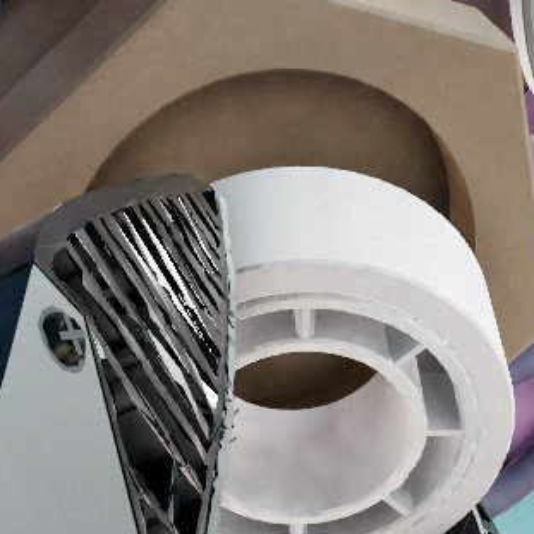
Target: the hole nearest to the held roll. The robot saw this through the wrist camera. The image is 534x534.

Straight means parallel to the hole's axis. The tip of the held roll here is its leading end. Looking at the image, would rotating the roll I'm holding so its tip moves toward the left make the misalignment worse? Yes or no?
No
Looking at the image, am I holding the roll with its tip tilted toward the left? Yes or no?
No
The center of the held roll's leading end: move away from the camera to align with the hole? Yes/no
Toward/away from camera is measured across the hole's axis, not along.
no
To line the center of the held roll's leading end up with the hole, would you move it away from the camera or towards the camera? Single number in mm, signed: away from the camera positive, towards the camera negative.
-3.2
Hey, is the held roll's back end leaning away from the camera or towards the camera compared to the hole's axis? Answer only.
away
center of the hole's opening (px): [276, 268]
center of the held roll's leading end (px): [294, 332]
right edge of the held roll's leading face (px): [484, 277]
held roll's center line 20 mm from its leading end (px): [302, 435]
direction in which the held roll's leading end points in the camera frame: [-0.07, -0.61, 0.79]
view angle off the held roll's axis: 38 degrees
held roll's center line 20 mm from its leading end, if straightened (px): [327, 413]
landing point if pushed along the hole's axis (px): [276, 290]
